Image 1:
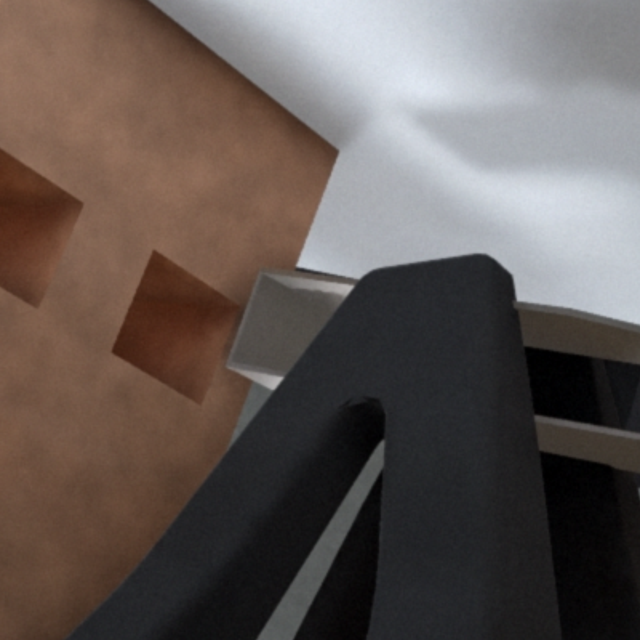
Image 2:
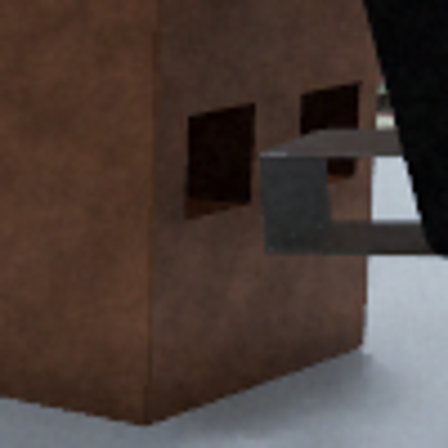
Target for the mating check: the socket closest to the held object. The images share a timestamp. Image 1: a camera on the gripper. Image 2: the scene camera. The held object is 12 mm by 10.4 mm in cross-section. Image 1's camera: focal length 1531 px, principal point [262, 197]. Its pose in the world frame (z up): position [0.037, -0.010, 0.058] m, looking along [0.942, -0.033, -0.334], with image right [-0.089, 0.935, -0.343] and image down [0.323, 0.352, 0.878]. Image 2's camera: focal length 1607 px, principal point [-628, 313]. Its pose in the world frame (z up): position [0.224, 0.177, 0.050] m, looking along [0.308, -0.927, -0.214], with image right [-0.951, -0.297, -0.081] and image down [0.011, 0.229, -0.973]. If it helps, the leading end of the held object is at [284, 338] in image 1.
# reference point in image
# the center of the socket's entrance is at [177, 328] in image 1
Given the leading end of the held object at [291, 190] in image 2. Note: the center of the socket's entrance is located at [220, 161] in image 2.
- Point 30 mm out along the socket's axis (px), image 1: [392, 342]
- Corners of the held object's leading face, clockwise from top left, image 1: [260, 266], [342, 311], [308, 407], [223, 366]
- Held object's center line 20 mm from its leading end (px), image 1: [429, 362]
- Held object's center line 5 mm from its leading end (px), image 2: [342, 190]
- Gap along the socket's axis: 10.4 mm
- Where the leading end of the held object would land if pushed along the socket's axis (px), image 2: [194, 183]
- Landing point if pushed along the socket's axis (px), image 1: [216, 333]
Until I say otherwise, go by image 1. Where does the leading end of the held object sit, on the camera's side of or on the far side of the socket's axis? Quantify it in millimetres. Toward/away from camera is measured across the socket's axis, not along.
Far side, 5.3 mm
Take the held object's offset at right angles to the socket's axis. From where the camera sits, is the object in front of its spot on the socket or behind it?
behind
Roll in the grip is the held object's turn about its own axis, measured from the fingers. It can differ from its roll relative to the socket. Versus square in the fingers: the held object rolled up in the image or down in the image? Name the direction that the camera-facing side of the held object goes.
Down
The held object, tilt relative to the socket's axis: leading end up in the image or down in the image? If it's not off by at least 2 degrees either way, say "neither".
Up
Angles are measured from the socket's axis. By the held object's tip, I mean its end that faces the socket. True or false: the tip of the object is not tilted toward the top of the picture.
False
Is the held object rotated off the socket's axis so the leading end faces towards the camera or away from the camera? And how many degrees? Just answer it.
Away, 2 degrees
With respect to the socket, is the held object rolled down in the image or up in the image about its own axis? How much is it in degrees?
Down, 5 degrees
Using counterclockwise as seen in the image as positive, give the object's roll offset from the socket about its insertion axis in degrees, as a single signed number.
5
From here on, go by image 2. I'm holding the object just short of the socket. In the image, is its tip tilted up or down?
Down
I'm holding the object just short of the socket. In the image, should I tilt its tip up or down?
Up
